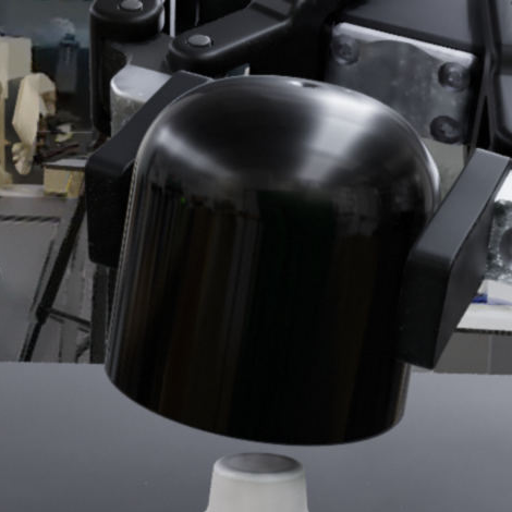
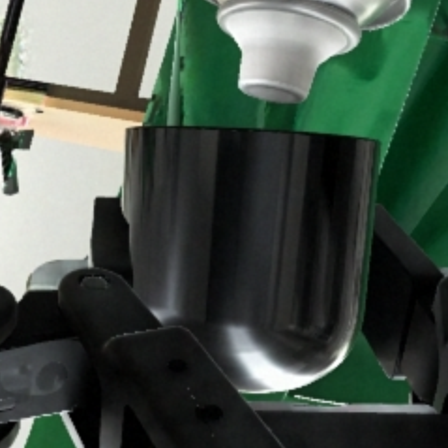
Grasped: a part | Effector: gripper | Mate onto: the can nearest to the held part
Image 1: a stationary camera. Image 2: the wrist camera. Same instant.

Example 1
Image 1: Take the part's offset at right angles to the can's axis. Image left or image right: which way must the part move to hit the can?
Image right

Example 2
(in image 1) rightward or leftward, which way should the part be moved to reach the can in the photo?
rightward

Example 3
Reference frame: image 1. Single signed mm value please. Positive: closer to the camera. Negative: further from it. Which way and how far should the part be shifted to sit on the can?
9.6

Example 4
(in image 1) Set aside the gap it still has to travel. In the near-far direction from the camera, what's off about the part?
It's too far from the camera.

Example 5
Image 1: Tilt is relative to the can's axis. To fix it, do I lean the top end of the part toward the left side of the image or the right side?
Left side

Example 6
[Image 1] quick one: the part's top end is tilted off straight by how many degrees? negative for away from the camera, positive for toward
+8.9°

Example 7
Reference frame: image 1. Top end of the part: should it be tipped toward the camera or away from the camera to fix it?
away

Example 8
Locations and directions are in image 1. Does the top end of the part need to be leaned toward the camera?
No
